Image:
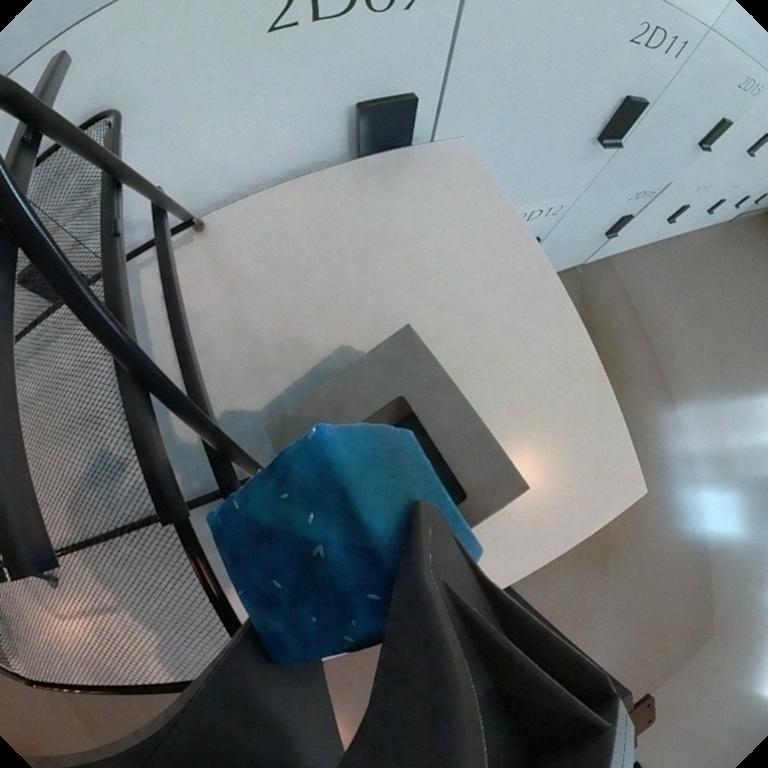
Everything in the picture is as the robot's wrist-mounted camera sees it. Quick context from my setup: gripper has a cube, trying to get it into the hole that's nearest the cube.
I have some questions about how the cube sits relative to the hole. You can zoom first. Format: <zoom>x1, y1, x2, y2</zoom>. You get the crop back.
<zoom>200, 340, 610, 750</zoom>
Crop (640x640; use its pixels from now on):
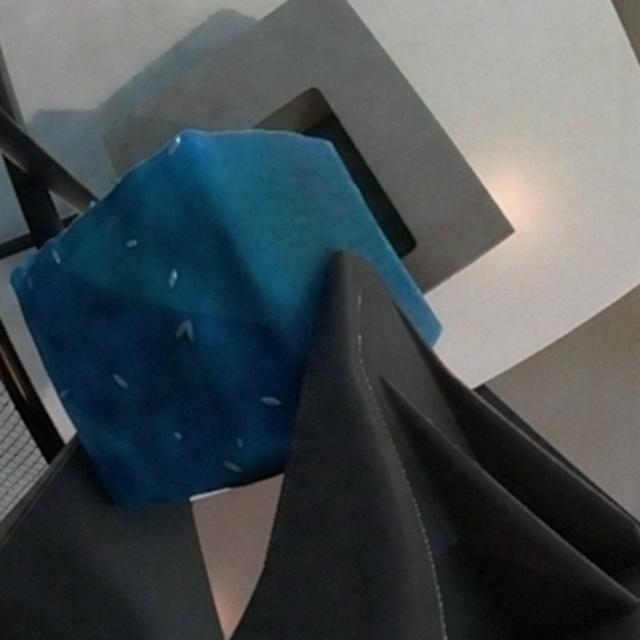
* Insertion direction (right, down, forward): [0.32, 0.34, 0.88]
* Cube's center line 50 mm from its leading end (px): x=170, y=338
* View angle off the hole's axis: 20°
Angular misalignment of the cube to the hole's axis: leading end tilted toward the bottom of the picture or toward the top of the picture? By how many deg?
Up, 12°
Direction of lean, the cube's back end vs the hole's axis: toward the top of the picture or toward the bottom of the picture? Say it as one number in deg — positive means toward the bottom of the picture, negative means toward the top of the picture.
12
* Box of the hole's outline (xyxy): [158, 83, 422, 353]
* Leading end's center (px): x=291, y=288
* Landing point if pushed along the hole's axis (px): x=310, y=286
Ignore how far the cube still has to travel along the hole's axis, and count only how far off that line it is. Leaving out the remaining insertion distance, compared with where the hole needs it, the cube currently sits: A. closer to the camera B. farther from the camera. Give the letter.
A
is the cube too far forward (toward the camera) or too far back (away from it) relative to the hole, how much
too far forward, 12.6 mm
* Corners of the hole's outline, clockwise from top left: x=158, y=191, x=315, y=83, x=422, y=245, x=240, y=353
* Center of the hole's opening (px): x=278, y=218
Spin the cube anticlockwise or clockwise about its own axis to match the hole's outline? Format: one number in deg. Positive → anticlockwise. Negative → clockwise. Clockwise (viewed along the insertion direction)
3
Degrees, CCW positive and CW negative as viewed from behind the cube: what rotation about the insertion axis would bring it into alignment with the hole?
3°
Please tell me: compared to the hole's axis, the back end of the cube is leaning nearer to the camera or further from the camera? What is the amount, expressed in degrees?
Further, 7°
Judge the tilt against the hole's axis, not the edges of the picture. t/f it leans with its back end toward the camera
false
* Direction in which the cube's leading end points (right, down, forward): [0.45, 0.14, 0.88]
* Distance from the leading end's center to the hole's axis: 22.8 mm
